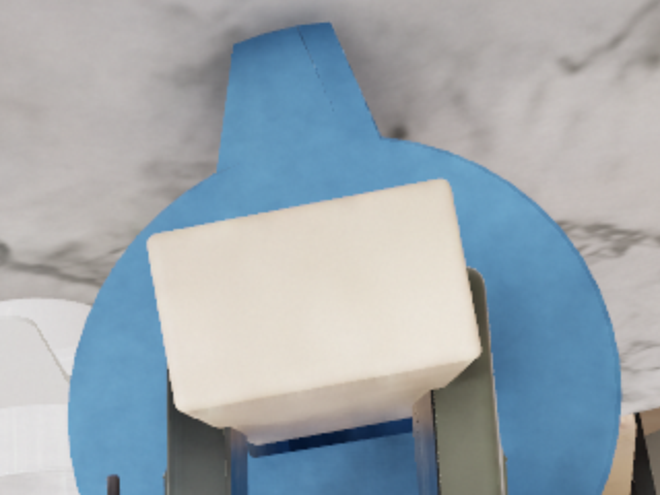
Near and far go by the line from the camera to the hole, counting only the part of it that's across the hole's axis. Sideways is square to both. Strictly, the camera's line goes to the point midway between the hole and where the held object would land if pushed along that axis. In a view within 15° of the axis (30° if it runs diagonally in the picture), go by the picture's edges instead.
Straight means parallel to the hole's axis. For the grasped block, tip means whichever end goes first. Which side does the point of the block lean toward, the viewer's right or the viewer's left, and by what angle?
The viewer's left, 2°
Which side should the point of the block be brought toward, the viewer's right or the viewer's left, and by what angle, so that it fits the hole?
The viewer's right, 2°
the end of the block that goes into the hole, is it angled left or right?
left
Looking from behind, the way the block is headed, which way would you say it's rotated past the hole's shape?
Counterclockwise.
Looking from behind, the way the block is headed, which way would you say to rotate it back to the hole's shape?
Clockwise.
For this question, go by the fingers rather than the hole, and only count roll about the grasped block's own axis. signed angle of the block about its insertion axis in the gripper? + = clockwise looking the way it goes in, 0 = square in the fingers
-8°
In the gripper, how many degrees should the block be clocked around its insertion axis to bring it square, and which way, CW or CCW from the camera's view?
8° CW
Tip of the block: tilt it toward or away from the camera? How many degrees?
Toward, 14°
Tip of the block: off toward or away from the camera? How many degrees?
Away, 14°
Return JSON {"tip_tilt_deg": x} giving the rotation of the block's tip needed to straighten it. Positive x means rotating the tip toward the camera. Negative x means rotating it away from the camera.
{"tip_tilt_deg": 14}
